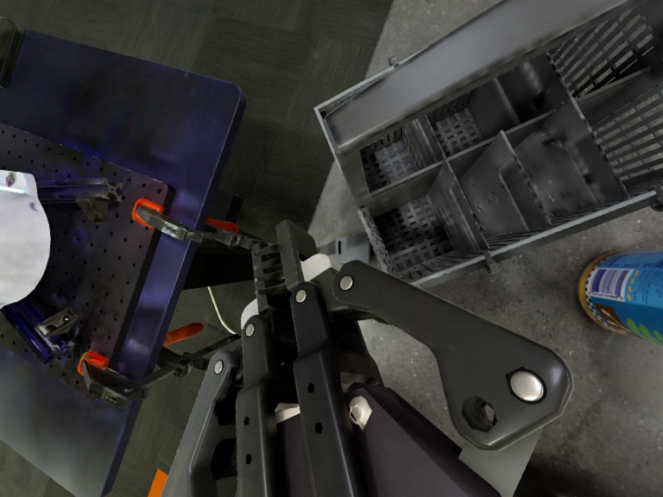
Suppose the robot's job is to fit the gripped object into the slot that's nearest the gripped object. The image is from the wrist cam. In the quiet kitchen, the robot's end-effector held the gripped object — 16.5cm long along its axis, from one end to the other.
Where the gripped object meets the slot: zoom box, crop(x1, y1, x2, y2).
crop(280, 210, 380, 310)
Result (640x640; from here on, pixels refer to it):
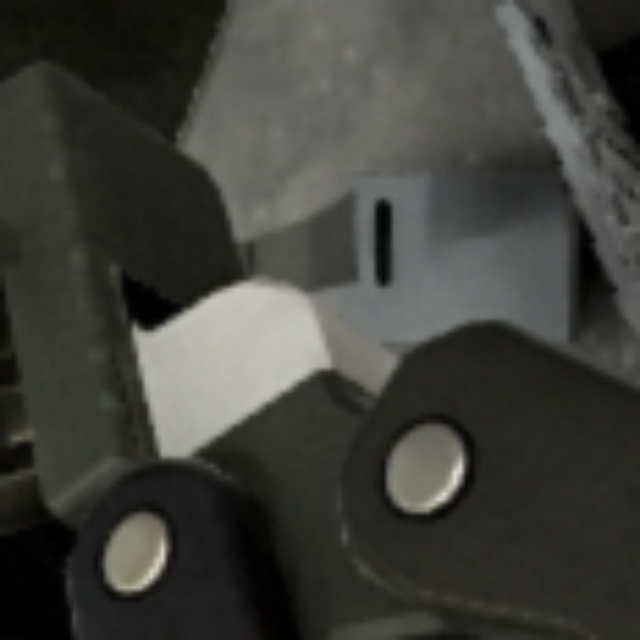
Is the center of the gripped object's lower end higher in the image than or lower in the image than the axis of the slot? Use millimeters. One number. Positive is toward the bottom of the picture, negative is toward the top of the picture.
0.5
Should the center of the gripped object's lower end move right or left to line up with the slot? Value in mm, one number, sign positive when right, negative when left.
-0.5
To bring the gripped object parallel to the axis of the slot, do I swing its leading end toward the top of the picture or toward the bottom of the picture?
down
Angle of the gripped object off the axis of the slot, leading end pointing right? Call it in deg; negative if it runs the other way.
-2
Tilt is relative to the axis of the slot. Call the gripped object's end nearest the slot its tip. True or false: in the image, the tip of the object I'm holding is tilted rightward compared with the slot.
False
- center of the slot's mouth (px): (382, 243)
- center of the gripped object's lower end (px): (352, 237)
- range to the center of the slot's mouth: 28.8 cm
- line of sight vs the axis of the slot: 11°
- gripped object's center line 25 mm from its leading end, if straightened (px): (316, 227)
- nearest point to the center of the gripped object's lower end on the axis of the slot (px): (349, 234)
